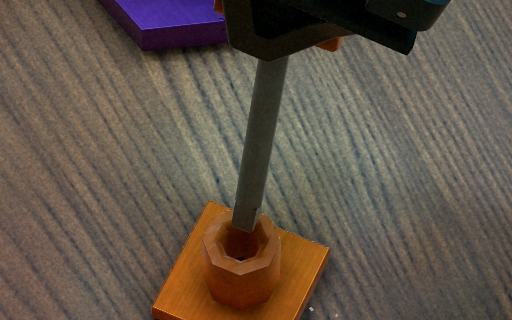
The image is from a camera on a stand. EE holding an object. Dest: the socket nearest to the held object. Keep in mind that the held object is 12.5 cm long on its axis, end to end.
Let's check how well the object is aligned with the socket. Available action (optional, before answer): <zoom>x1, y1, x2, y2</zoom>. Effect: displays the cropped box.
<zoom>170, 160, 310, 300</zoom>
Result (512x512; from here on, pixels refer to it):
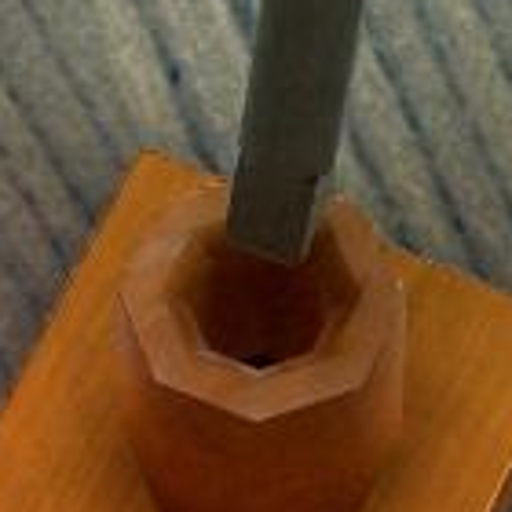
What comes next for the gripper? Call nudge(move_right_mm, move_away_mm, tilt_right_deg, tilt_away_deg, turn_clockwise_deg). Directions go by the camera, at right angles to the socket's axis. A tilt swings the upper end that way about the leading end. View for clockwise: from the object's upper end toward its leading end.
nudge(-1.2, -1.3, -5, -5, 0)
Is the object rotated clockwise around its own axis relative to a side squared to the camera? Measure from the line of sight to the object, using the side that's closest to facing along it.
yes
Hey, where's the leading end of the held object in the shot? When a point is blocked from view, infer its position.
[273, 234]
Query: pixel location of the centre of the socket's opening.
[261, 293]
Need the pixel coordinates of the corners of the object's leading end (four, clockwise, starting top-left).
[251, 194], [319, 218], [295, 274], [227, 250]
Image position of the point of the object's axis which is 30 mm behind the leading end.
[304, 55]
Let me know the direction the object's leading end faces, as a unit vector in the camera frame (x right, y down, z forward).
[-0.10, 0.58, 0.81]
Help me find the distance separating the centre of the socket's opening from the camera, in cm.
73.5 cm
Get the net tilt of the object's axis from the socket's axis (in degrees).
7°
